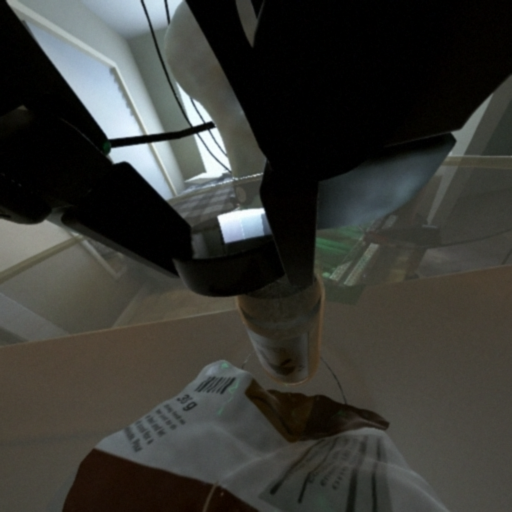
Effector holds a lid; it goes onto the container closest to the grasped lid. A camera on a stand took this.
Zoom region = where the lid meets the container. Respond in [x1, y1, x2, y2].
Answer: [150, 170, 400, 420]
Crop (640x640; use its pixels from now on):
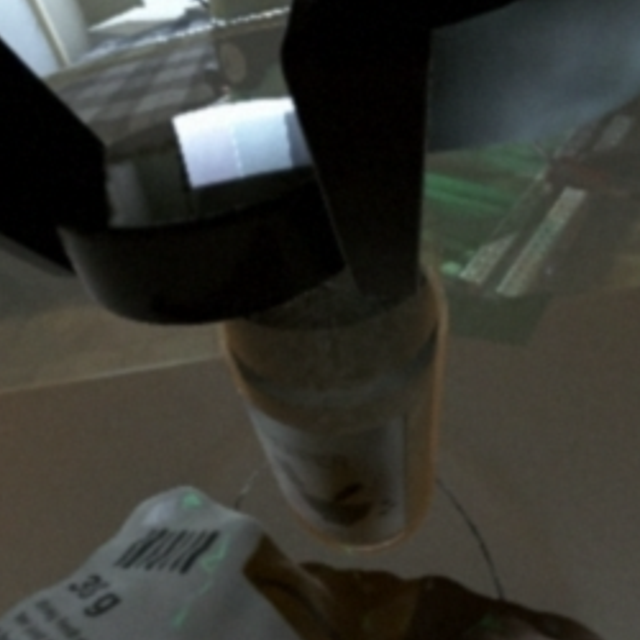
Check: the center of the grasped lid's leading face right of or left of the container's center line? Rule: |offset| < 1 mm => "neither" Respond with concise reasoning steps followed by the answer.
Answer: Bottom at [230, 220], container at [324, 293]
Gap along the axis ≈ 21.7 mm
Pushed straight on, it lands at [259, 313]
Its miss has a component of 67.7 px left
Scale that way ≈ 5.31 px/mm
Offset = 67.7 / 5.31 = 12.7 mm
So: Left
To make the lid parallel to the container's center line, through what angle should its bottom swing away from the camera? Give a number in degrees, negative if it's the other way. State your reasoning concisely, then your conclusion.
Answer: If it were straight, the lid would be seen about 57° from end-on
It's seen about 61° from end-on
Its back end leans 61 - 57 = 4° away from the camera, so its bottom points towards the camera
So: 4
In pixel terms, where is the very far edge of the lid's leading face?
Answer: [226, 167]
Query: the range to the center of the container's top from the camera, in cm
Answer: 7.8 cm
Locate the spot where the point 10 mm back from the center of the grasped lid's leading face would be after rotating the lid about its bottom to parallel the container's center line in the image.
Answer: [212, 164]
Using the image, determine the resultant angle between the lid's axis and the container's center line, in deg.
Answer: 5°
